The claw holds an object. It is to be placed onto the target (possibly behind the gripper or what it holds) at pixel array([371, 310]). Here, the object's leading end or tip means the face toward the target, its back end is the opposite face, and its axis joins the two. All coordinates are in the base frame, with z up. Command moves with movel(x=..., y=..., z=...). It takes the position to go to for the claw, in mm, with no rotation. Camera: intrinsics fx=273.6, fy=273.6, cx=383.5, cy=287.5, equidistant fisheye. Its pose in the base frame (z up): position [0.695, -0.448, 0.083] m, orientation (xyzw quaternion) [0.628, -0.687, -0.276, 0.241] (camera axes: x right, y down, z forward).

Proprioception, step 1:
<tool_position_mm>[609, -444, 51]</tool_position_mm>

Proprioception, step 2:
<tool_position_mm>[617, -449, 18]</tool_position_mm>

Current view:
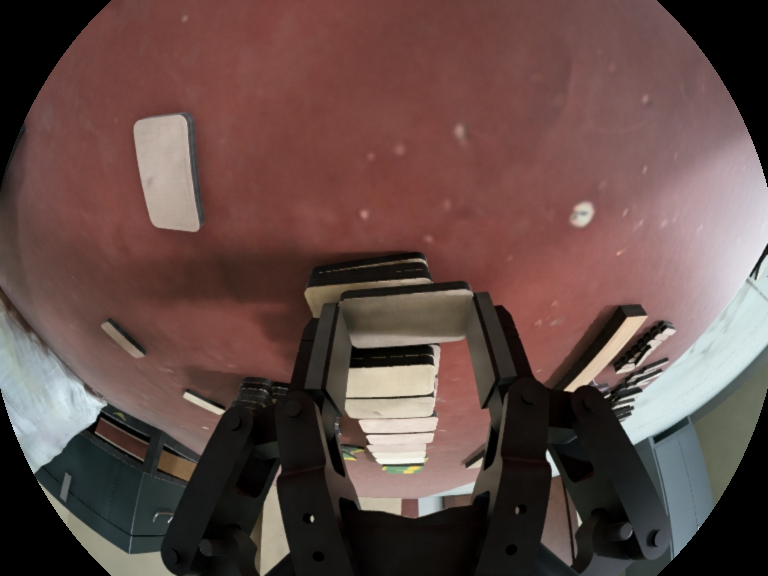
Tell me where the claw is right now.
[617, -449, 18]
